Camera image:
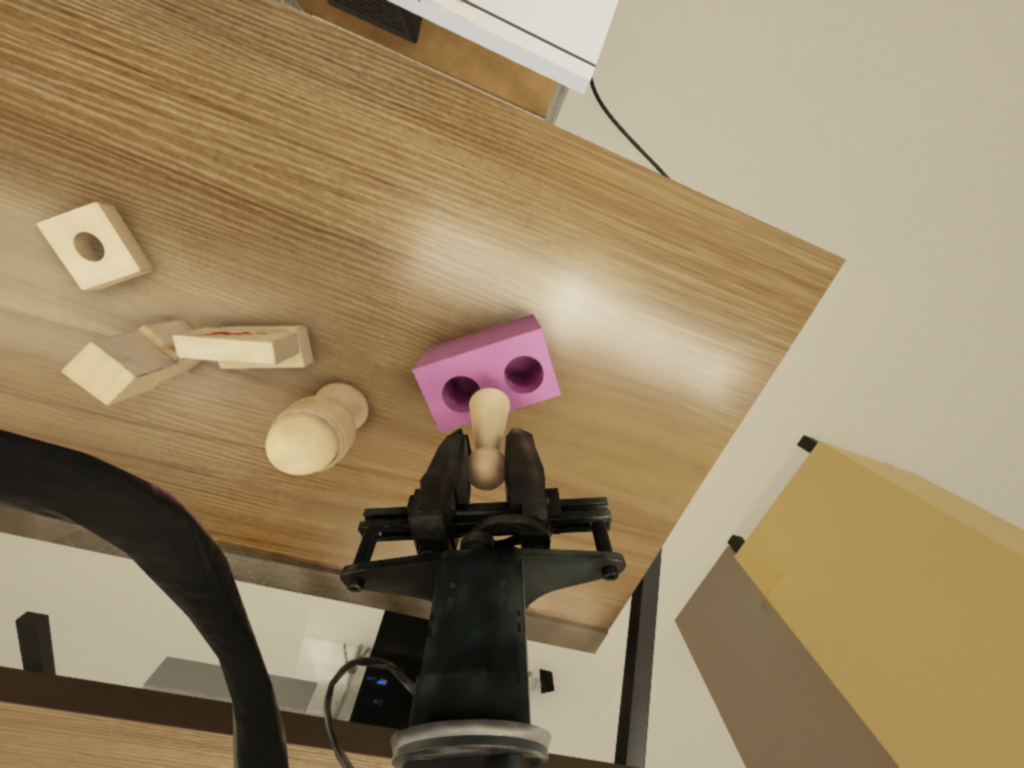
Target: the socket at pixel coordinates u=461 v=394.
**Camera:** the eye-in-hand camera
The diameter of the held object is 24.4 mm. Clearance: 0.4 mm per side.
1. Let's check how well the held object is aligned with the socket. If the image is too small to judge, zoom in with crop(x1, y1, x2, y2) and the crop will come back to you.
crop(410, 380, 580, 550)
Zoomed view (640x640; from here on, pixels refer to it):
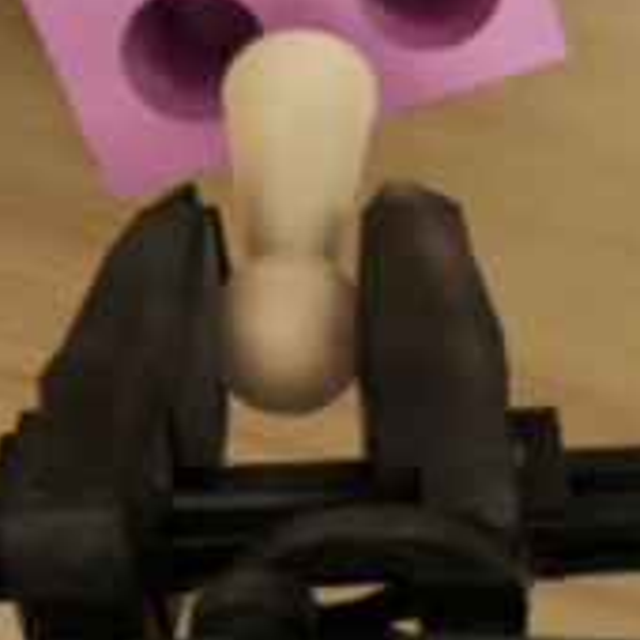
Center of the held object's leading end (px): (300, 92)
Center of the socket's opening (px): (195, 55)
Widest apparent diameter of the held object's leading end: 153 px
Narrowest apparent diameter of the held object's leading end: 122 px
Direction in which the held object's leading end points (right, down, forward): [-0.03, -0.56, 0.83]
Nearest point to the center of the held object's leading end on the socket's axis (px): (184, 95)
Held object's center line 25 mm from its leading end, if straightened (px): (295, 163)
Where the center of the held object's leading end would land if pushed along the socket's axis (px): (302, 53)
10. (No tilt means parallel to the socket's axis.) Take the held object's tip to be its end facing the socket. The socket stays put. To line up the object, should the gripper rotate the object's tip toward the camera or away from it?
Rotate the tip 14° away from the camera.
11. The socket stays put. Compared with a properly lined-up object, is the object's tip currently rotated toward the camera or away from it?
The tip is rotated 14° toward the camera.
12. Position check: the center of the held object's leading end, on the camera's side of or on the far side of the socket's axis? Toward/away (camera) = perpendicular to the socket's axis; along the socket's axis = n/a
Camera's side
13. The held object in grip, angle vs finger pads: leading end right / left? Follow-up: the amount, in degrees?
0 degrees
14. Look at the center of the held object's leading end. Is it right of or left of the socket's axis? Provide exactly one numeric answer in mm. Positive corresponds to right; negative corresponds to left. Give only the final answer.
18.0
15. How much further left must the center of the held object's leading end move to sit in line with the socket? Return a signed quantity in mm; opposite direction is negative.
18.0
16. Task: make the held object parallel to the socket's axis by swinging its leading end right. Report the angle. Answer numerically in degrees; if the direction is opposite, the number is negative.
2
